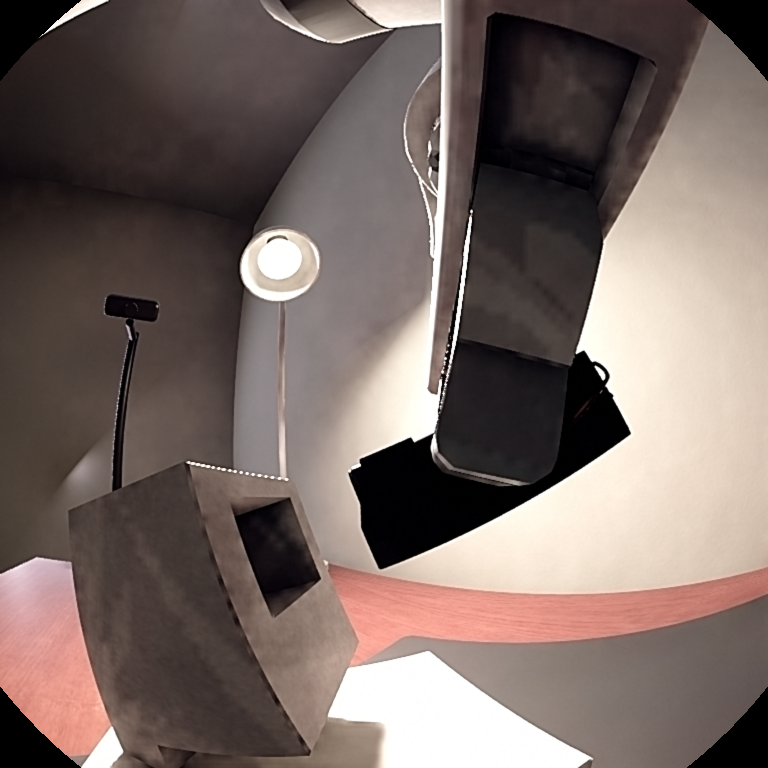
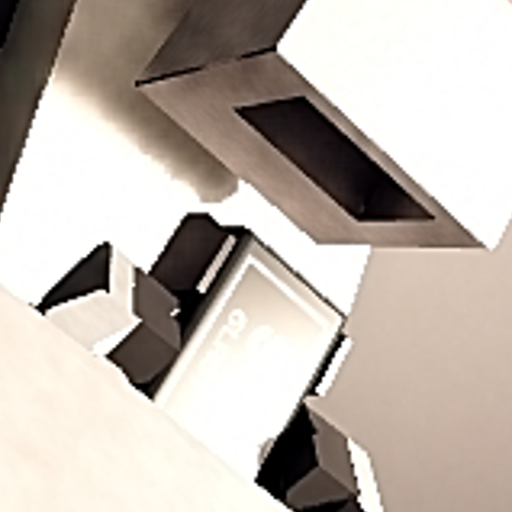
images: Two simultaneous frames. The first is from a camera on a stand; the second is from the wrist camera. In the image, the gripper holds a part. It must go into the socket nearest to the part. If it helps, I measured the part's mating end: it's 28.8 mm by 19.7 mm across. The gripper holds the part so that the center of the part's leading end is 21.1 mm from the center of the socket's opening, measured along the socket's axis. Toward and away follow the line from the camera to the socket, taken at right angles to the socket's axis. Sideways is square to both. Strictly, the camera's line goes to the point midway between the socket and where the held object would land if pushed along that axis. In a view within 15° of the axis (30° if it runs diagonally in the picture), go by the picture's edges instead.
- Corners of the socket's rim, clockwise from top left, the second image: (231, 108), (303, 95), (438, 220), (356, 221)
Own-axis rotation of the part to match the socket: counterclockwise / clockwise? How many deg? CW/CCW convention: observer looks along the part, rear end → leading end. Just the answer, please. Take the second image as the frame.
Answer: 2° counterclockwise
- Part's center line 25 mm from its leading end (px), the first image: (475, 470)
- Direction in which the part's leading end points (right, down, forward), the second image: [0.52, -0.73, 0.44]
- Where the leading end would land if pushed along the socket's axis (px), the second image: (332, 164)
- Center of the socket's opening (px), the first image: (282, 546)
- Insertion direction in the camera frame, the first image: [-0.92, 0.38, -0.04]
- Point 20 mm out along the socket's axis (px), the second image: (274, 257)
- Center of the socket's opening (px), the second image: (331, 162)
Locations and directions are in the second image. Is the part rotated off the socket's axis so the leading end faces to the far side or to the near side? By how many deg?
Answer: 1° to the far side
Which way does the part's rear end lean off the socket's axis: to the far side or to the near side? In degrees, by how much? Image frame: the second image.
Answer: 1° to the near side
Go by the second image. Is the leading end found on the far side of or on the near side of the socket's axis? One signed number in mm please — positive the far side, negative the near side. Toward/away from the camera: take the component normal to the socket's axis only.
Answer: 0
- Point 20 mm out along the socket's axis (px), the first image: (364, 519)
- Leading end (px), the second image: (271, 263)
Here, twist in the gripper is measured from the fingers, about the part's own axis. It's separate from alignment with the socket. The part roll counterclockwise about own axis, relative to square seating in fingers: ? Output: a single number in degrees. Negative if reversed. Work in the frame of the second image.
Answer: -2
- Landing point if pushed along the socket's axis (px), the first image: (283, 547)
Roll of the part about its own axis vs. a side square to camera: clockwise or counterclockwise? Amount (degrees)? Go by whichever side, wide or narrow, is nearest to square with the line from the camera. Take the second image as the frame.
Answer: 29° clockwise
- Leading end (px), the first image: (369, 518)
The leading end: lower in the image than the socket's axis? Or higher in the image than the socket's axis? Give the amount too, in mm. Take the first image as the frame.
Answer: 0 mm
